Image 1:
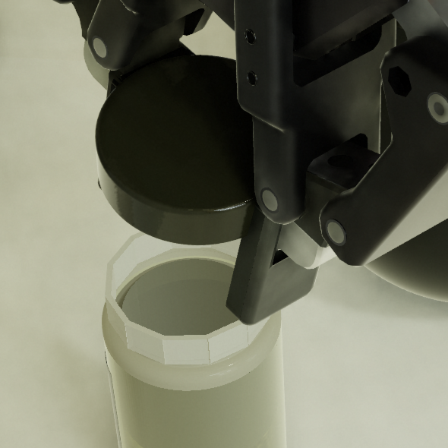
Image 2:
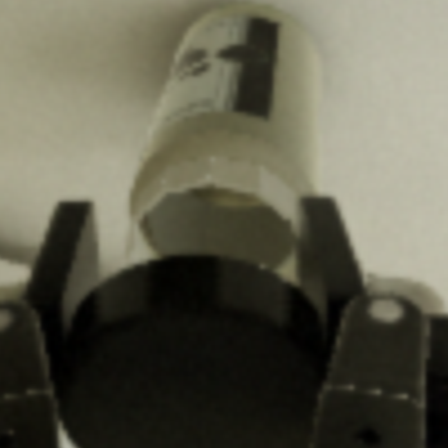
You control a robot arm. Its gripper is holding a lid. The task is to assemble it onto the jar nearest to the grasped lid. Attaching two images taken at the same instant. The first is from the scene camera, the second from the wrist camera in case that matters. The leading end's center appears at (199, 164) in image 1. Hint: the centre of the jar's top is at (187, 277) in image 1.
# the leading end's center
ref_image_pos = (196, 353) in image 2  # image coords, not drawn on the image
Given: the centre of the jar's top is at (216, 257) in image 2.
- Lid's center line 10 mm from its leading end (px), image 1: (198, 135)
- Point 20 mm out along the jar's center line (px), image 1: (181, 217)
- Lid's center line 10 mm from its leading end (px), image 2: (196, 402)
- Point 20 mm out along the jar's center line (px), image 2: (204, 326)
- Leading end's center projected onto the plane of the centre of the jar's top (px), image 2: (217, 234)
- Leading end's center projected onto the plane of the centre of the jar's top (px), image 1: (207, 265)
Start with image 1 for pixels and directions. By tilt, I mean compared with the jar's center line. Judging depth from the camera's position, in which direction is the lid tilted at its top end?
Toward the camera's position
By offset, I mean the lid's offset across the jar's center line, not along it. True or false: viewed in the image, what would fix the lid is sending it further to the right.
False
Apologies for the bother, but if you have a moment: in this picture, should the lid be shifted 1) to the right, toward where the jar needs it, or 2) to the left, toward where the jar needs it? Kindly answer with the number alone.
2
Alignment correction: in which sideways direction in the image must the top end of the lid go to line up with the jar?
Left
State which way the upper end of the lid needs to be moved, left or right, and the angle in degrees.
Left, 2.3 degrees
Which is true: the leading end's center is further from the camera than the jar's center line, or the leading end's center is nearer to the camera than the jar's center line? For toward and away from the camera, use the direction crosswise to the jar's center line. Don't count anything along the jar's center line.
Further
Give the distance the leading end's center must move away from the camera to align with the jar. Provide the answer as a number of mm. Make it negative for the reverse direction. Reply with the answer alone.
-3.3
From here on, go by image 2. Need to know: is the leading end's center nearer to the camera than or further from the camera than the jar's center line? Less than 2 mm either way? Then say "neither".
Nearer
